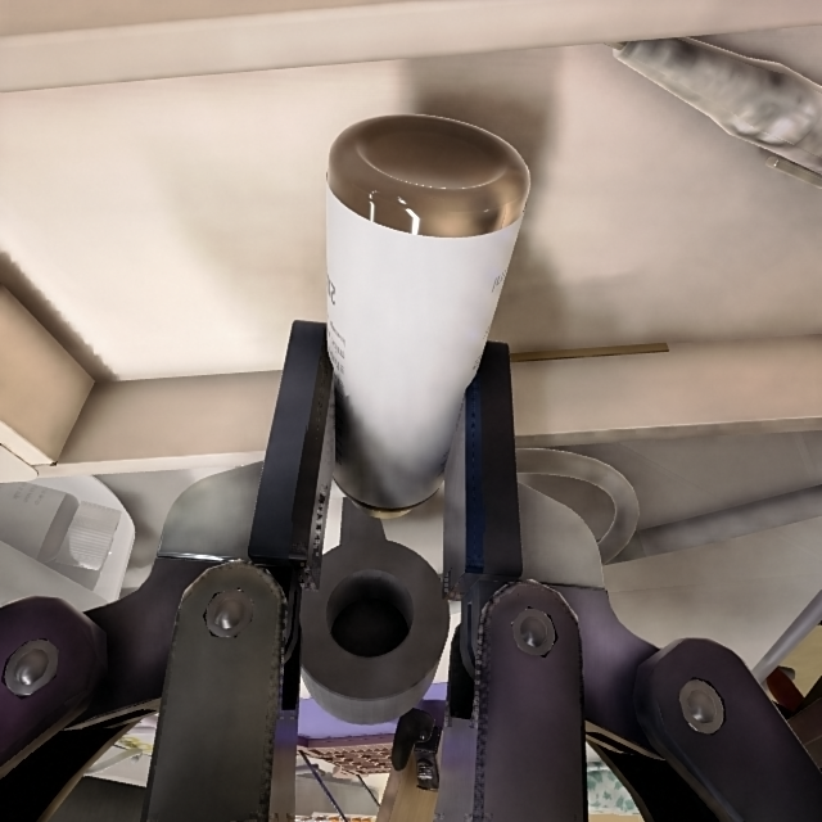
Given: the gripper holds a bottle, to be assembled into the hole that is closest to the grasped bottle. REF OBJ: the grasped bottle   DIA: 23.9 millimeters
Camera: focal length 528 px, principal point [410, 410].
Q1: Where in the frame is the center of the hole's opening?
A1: [370, 610]
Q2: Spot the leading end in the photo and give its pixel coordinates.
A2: [384, 485]
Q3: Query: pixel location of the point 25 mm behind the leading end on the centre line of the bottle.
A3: [395, 408]
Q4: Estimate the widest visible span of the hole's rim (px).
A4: 89 px
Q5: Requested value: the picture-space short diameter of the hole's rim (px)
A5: 86 px
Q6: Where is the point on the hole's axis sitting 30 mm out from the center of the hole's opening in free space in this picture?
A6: [370, 566]
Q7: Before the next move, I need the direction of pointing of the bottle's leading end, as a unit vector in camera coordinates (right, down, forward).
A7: [-0.11, 0.65, 0.75]
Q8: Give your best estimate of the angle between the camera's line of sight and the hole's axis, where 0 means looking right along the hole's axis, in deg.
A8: 21°
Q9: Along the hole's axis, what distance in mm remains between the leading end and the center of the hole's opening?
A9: 62 mm
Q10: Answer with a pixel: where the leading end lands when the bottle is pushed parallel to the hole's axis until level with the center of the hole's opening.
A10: [379, 599]
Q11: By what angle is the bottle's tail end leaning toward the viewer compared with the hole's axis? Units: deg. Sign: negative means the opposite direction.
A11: +1
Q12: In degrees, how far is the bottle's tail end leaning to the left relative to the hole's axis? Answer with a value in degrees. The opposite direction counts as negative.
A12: -3
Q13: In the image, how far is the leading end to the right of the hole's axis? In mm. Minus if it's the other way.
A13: +3
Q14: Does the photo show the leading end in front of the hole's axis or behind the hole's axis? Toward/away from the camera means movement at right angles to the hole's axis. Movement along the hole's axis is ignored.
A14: behind
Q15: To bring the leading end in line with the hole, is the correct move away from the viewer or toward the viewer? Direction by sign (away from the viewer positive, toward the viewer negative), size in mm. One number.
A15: -4
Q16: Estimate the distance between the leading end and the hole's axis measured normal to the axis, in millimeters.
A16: 4 mm
